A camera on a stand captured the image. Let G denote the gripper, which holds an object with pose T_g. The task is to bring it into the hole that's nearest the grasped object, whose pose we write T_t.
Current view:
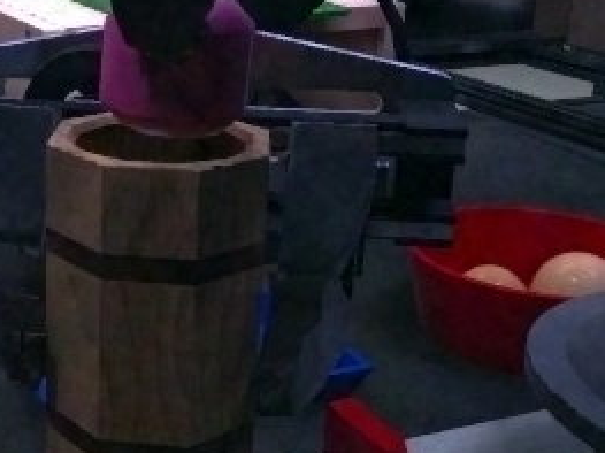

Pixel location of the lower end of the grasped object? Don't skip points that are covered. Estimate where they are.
(171, 124)
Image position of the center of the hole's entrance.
(161, 137)
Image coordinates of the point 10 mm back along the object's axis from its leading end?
(175, 74)
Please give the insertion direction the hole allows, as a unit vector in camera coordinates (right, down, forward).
[0.00, 0.97, 0.26]
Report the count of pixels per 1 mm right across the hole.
5.1
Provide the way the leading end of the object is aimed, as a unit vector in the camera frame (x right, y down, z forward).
[-0.06, 0.96, 0.27]
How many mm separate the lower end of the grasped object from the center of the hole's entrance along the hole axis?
3 mm
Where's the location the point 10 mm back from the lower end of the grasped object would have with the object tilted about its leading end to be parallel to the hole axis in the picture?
(172, 74)
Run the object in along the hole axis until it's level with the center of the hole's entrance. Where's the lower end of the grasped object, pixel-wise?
(170, 138)
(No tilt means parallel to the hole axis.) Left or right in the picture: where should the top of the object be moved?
Left
